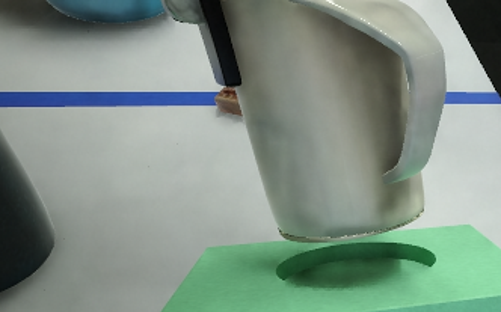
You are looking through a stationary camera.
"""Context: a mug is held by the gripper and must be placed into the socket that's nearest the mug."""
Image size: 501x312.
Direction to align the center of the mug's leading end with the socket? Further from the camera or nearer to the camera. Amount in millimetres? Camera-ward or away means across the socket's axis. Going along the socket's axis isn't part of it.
Unclear from this view: somewhere between 15.0 mm nearer and 3.0 mm nearer. A closer look or another angle would help.
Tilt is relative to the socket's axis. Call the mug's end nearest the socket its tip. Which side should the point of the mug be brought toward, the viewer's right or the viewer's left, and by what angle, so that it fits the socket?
The viewer's left, 6°
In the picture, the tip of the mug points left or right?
right
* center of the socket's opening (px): x=358, y=261
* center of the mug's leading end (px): x=353, y=219
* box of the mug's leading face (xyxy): [280, 200, 424, 243]
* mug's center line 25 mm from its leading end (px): x=343, y=172
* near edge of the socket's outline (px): x=360, y=286
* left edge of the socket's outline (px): x=275, y=269
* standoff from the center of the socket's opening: 21.3 mm
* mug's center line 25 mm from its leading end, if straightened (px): x=348, y=171
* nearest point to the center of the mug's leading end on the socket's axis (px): x=353, y=222
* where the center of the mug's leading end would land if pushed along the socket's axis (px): x=357, y=257
